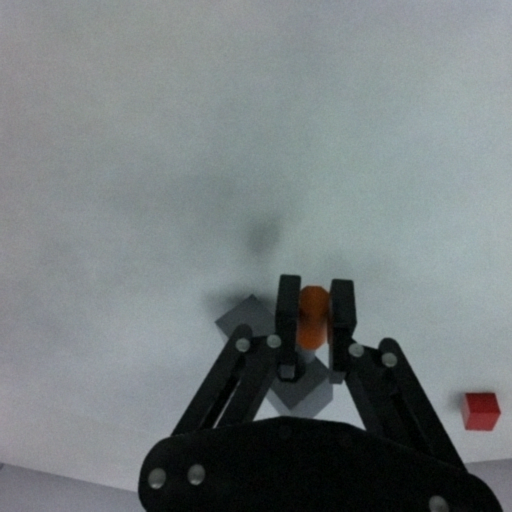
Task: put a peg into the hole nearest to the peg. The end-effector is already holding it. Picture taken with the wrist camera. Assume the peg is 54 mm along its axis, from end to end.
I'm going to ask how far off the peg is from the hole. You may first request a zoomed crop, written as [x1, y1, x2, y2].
[230, 300, 350, 420]
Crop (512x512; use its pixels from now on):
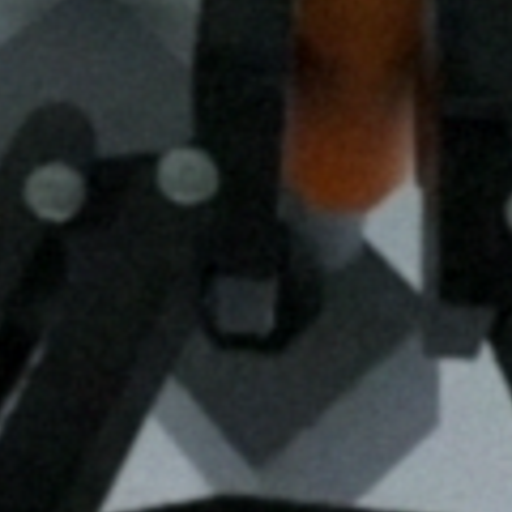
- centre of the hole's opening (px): (251, 282)
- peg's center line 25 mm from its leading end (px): (342, 156)
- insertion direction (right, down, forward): [0.15, 0.65, 0.74]
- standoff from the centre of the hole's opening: 2.2 mm
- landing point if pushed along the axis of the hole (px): (332, 270)

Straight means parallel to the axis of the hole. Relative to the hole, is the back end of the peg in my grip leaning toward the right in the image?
Yes

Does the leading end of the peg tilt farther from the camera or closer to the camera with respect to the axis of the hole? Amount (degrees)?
1° farther

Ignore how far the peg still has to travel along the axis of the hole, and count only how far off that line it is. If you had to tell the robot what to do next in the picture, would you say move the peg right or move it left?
I'd say move it left.

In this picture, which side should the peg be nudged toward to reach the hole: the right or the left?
It should be nudged toward the left.
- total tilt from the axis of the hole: 5°
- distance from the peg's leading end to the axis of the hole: 9.3 mm
